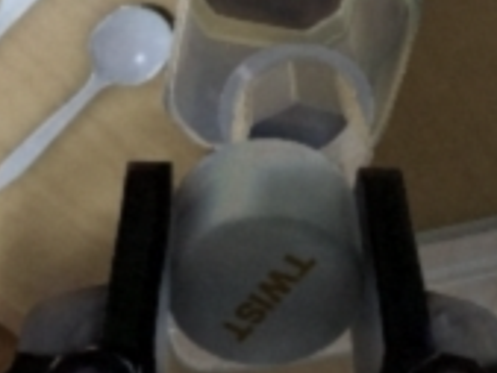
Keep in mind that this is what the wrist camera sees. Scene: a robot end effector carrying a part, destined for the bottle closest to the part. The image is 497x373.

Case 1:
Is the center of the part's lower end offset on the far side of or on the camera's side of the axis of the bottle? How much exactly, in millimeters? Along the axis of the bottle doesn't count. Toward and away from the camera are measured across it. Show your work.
Leading end at [262, 220], bottle at [301, 161]
Gap along the axis ≈ 15.0 mm
Pushed straight on, it lands at [262, 176]
Its miss has a component of 11.8 px away from the camera
Scale that way ≈ 4.67 px/mm
Offset = 11.8 / 4.67 = 2.5 mm
Answer: far side, 2.5 mm
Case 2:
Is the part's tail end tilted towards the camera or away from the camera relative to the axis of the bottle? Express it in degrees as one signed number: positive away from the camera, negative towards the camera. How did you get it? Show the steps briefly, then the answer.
If it were straight, the part would be seen about 33° from end-on
It's seen about 33° from end-on
Its tail end leans 33 - 33 = 0°
Answer: 0
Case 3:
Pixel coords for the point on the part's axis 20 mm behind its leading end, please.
[264, 291]
